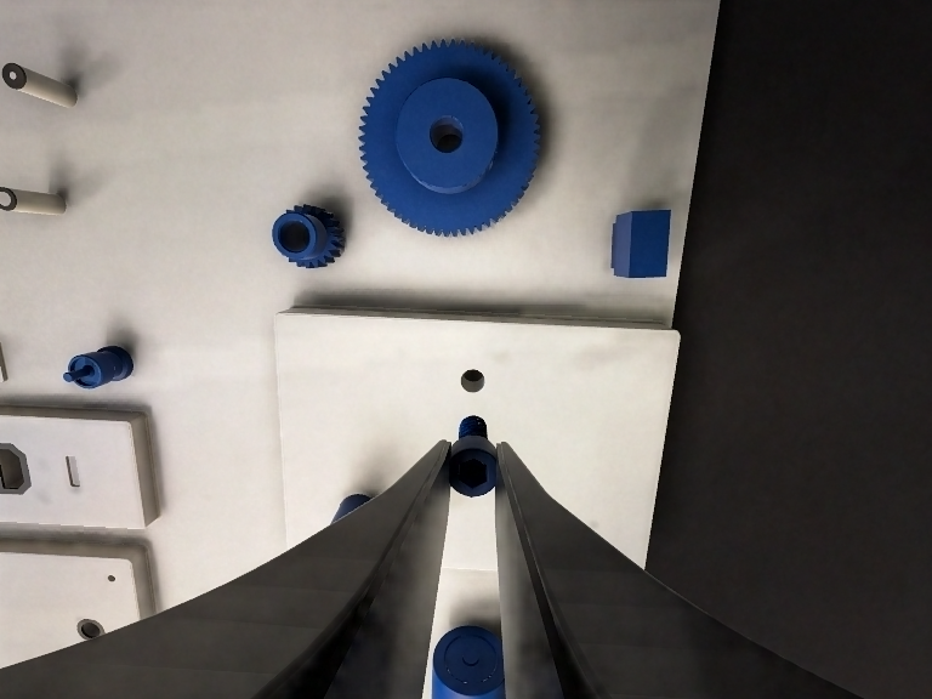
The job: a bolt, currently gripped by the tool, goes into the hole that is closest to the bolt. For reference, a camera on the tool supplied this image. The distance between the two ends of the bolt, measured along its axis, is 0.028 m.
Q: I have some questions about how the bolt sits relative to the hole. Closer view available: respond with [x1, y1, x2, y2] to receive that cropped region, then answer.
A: [410, 310, 570, 470]
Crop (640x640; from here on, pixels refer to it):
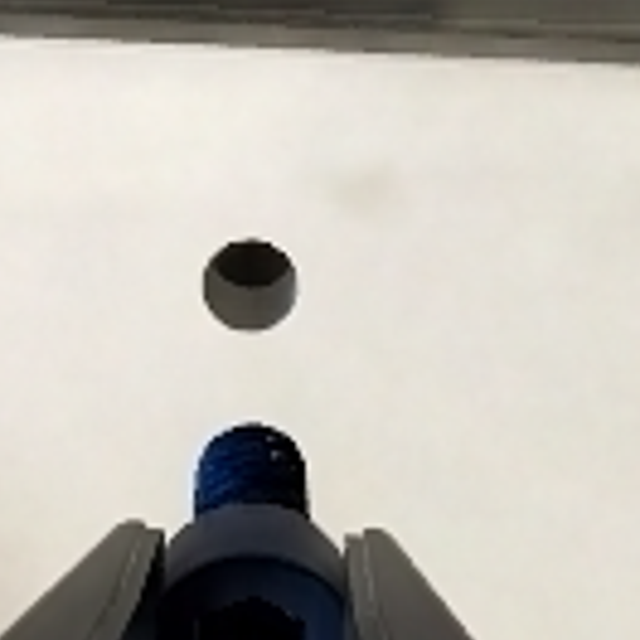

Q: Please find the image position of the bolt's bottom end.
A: [251, 472]

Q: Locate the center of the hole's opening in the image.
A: [250, 285]

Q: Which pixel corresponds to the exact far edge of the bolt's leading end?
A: [249, 523]

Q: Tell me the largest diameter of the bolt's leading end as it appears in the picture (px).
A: 111 px

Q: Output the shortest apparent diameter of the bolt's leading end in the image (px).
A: 103 px

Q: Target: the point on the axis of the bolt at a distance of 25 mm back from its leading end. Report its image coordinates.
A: [251, 629]

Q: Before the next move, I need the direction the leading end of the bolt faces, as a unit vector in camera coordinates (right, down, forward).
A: [0.02, -0.21, 0.98]

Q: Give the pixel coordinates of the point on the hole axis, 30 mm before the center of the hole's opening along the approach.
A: [245, 398]

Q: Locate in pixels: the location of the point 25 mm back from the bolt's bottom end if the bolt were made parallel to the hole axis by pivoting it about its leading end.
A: [246, 633]

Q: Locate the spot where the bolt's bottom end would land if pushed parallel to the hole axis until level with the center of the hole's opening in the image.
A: [255, 330]

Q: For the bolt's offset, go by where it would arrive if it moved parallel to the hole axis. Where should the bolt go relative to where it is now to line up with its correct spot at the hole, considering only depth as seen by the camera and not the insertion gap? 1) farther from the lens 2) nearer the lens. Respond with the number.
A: 2

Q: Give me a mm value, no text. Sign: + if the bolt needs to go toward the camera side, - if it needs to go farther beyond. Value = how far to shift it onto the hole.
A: 4.4
